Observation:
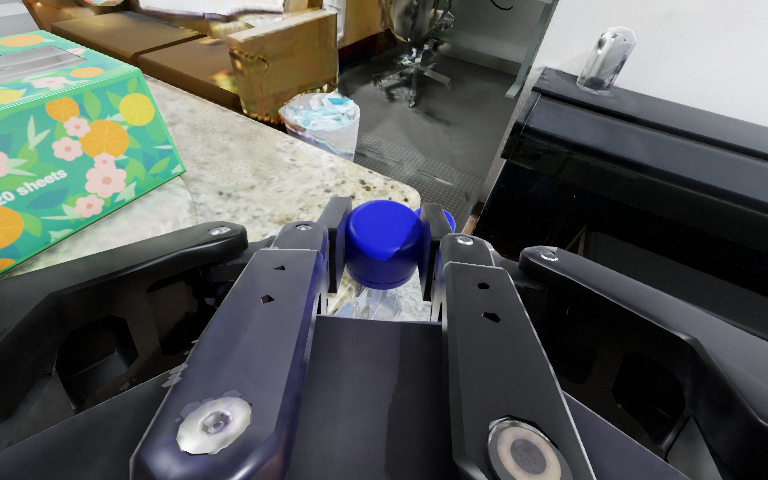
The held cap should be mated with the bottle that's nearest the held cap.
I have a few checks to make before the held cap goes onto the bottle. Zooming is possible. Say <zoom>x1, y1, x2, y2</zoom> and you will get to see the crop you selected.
<zoom>290, 180, 460, 350</zoom>
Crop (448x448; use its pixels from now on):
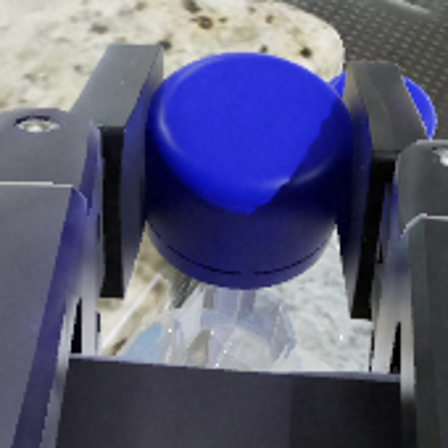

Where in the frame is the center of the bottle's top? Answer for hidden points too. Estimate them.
(234, 329)

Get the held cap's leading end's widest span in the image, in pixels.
194

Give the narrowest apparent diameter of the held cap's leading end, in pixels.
151

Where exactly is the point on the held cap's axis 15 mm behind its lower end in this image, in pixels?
(248, 140)

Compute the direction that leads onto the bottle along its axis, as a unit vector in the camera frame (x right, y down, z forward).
[-0.09, 0.66, 0.74]

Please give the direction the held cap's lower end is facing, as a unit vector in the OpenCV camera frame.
[-0.10, 0.66, 0.74]

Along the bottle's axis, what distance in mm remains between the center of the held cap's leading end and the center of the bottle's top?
39.9 mm

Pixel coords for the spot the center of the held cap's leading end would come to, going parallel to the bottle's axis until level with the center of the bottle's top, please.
(220, 340)

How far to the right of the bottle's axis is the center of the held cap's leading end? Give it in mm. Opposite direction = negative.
-2.3

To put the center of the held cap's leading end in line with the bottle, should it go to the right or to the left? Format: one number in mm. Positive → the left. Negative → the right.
-2.3

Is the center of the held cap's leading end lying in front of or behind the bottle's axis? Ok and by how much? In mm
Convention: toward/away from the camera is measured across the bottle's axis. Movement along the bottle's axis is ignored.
2.7 mm in front

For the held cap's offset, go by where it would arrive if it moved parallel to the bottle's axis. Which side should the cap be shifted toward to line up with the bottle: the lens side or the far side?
the far side

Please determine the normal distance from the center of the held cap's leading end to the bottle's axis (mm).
3.6
